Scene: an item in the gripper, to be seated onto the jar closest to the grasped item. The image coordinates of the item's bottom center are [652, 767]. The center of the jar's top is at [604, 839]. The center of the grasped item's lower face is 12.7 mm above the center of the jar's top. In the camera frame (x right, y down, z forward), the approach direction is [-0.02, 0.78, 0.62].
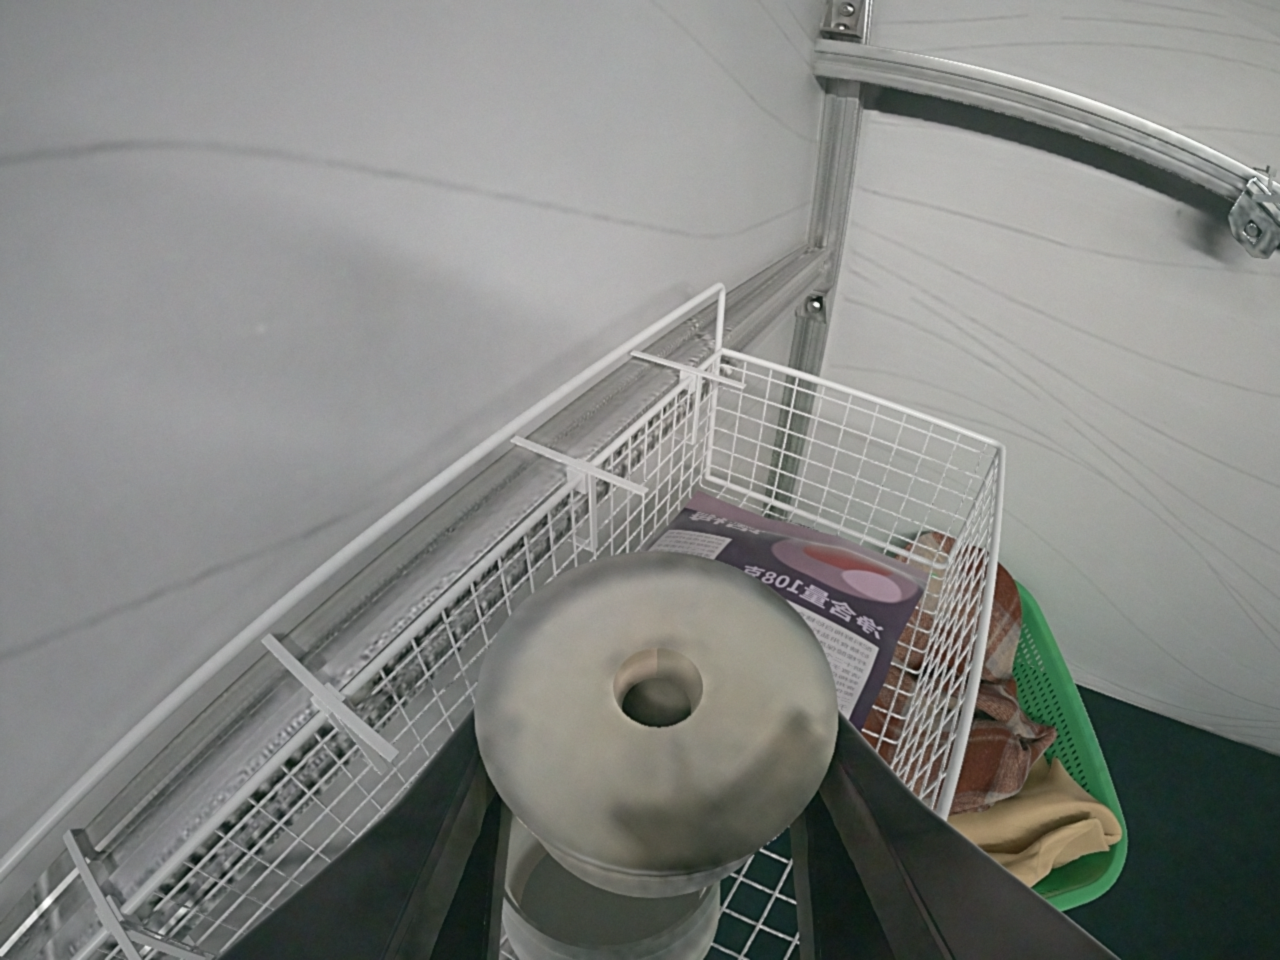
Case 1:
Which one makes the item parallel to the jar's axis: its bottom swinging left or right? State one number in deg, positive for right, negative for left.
-1
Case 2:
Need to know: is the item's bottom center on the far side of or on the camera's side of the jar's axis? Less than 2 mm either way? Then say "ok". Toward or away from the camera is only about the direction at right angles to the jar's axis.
far side
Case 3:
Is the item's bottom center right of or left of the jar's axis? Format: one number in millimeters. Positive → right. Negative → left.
9
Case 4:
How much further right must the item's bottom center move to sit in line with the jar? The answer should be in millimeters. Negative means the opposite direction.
-9
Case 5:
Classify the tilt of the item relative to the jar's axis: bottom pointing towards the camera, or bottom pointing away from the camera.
away
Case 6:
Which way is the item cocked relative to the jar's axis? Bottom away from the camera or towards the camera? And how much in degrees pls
away, 6°
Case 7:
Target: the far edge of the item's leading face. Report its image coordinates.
[649, 653]
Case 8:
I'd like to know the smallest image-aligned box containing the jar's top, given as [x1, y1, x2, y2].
[488, 738, 722, 950]
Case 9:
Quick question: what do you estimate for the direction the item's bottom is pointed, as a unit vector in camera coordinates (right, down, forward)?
[0.00, 0.71, 0.70]
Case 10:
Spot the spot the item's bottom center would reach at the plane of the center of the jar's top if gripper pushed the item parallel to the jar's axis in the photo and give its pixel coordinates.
[650, 791]
